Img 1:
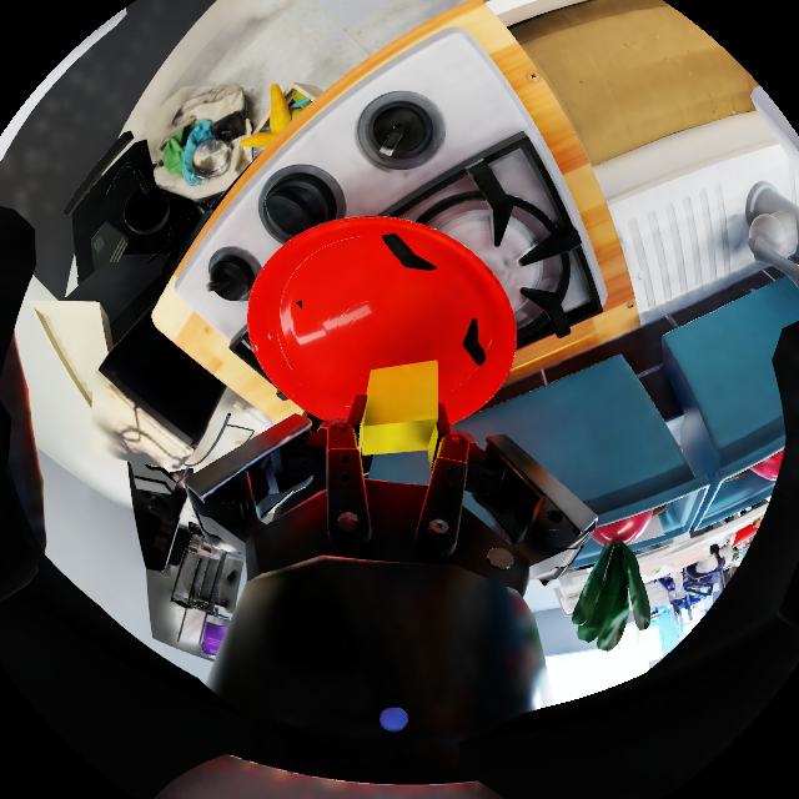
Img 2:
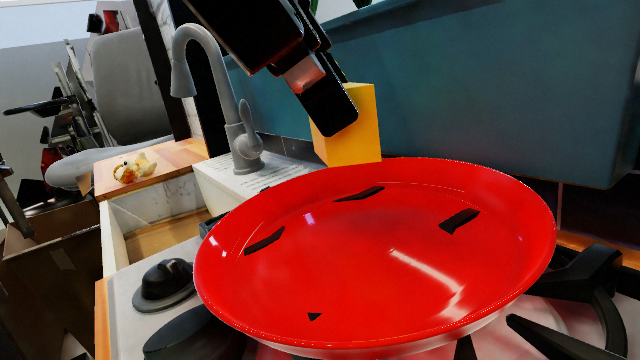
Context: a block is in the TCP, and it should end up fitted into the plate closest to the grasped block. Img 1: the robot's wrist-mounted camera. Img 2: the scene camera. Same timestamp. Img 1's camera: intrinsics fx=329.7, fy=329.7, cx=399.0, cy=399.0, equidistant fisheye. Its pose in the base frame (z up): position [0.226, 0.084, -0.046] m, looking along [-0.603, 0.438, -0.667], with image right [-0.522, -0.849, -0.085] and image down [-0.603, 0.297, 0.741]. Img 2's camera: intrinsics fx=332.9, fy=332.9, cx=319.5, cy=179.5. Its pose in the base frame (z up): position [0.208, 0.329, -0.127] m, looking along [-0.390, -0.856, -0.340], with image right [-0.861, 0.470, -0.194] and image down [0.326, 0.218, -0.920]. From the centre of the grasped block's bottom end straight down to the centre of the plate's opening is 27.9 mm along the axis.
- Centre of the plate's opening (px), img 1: [376, 353]
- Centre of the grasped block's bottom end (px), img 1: [401, 381]
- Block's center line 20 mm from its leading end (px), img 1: [399, 408]
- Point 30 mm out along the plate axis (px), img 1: [369, 385]
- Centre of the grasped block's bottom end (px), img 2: [344, 156]
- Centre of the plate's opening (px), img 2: [358, 212]
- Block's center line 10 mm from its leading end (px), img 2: [342, 140]
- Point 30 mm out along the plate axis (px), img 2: [349, 162]
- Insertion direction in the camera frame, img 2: [0.19, 0.92, 0.34]
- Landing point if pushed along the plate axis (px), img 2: [352, 199]
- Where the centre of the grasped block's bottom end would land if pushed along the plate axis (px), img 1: [405, 351]
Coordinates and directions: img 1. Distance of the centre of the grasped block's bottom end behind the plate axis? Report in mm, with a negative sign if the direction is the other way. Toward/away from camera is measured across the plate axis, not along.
-5
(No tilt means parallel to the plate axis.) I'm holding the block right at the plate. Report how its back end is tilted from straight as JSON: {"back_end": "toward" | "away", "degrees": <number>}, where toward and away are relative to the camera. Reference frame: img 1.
{"back_end": "away", "degrees": 2}
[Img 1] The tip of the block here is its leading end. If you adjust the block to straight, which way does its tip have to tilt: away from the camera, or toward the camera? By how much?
Away from the camera, 2 degrees
